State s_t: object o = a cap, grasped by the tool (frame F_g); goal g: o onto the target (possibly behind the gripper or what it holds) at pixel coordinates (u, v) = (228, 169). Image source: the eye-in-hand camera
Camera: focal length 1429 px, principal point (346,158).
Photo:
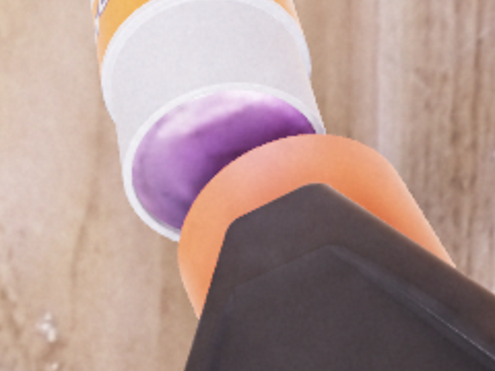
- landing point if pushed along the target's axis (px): (278,172)
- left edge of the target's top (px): (125,195)
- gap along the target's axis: 12 mm
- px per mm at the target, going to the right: 8.5
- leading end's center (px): (295,237)
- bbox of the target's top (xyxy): [124, 85, 330, 247]
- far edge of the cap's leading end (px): (317,325)
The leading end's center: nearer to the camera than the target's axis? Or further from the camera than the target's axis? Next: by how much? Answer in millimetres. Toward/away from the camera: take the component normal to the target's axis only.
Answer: 2 mm further
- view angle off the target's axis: 39°
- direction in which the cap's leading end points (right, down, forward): [-0.31, -0.51, 0.80]
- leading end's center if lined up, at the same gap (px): (243,235)
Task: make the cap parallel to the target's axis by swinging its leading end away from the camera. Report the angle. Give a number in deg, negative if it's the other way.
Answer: -5
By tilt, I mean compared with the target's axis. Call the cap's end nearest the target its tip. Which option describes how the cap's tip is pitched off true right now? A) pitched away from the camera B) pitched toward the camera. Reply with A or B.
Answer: A
